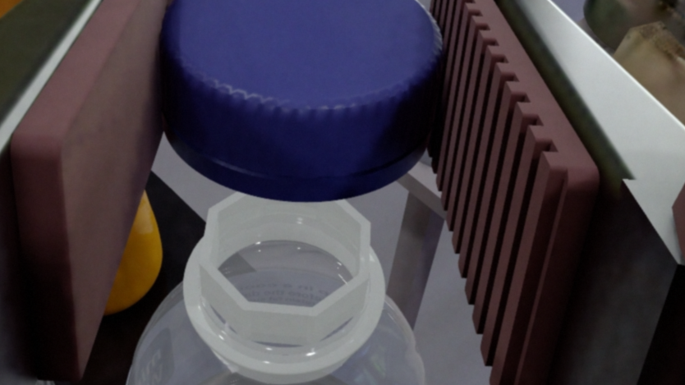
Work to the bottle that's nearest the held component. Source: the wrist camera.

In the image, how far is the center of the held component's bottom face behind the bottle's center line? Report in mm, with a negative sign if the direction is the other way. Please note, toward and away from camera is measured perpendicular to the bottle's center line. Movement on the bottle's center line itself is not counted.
-3.3
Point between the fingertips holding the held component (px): (301, 25)
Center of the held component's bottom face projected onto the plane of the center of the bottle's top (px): (288, 261)
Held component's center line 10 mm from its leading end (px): (302, 38)

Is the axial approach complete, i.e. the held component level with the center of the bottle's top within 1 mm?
No
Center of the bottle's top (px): (286, 242)
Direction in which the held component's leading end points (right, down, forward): [-0.06, 0.72, 0.69]

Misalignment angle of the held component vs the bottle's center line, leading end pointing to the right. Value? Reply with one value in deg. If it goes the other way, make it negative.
-0.5

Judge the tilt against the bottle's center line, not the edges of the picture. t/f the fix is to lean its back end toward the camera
true

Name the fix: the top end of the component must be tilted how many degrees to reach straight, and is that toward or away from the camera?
9.2 degrees toward the camera
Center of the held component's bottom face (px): (297, 113)
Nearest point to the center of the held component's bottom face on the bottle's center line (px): (295, 93)
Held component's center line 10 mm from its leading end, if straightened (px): (301, 46)
